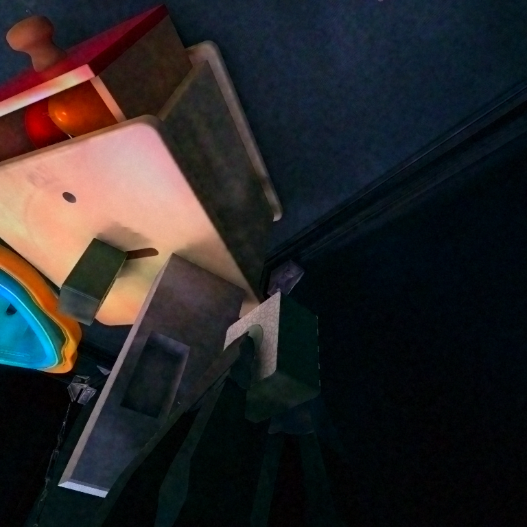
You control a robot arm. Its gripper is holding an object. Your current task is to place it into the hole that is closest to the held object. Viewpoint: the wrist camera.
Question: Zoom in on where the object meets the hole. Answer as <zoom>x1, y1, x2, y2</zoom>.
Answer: <zoom>60, 270, 310, 520</zoom>
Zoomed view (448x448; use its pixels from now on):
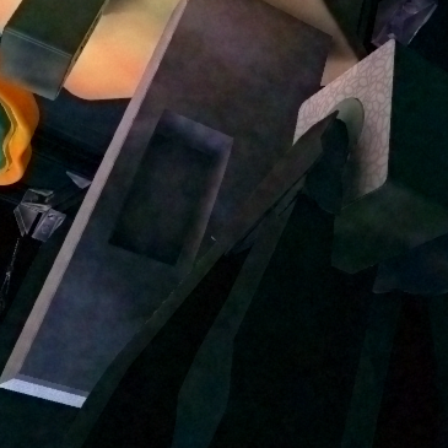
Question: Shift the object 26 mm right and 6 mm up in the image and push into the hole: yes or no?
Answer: No. That move goes the wrong way. Swing the object's rear end 8.2 deg left and 6.2 deg down in the image, pivoting on its leading end. Move the object 26 mm left and 6 mm up in the image. Then push it straight in.
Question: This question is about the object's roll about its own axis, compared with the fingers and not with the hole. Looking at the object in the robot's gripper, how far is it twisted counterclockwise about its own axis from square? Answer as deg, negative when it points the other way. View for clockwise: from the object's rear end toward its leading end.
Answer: 0.9
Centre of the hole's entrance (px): [176, 185]
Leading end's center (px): [322, 185]
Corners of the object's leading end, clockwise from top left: [299, 104], [361, 138], [348, 276], [273, 244]
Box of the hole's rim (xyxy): [105, 107, 235, 272]
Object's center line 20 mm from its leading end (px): [376, 154]
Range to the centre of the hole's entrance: 18.9 cm
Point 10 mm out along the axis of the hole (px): [189, 175]
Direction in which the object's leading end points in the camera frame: [-0.64, 0.53, 0.56]
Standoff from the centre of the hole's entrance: 37 mm
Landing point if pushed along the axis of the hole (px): [260, 220]
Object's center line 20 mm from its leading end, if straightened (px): [366, 160]
